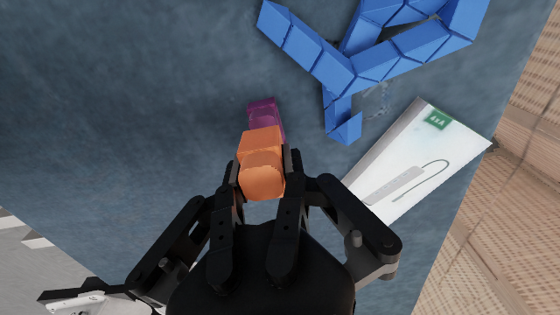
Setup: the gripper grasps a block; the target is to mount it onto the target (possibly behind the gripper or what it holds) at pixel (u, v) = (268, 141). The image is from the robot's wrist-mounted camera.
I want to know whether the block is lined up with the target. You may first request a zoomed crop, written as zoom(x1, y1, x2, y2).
zoom(200, 60, 380, 240)
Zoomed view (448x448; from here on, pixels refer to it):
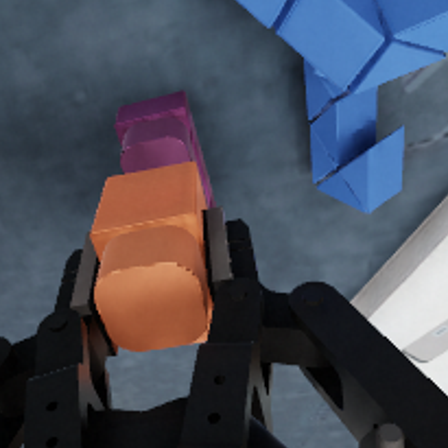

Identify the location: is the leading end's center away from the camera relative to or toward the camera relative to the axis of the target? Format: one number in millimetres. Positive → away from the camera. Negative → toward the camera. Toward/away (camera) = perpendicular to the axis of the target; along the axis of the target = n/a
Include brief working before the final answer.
Leading end at [172, 246], target at [169, 203]
Gap along the axis ≈ 38.0 mm
Pushed straight on, it lands at [173, 192]
Its miss has a component of 11.2 px toward the camera
Scale that way ≈ 2.01 px/mm
Offset = 11.2 / 2.01 = 5.6 mm
Final answer: -5.6

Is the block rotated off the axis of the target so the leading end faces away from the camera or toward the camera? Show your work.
Leading end at [172, 246]
50 mm back along its center line: [168, 339]
If it were straight, that would be at [170, 350]
The difference has a component of 10.4 px toward the camera
At about 2.37 px/mm, that's 10.4 / 2.37 = 4.4 mm
Its tail end leans asin(4.4 / 50) = 5° that way, so its leading end points away from the camera
Final answer: Away

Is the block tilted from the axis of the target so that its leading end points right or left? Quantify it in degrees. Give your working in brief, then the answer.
Leading end at [172, 246]
50 mm back along its center line: [168, 339]
If it were straight, that would be at [170, 350]
The difference has a component of 3.2 px left
At about 3.43 px/mm, that's 3.2 / 3.43 = 0.9 mm
Its tail end leans asin(0.9 / 50) = 1° that way, so its leading end points right
Final answer: 1 deg right

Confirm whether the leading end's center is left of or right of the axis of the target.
Right

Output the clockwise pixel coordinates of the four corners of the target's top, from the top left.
[113, 148], [183, 131], [217, 250], [156, 263]

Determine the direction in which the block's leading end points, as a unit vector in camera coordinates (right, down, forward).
[-0.01, -0.53, 0.85]
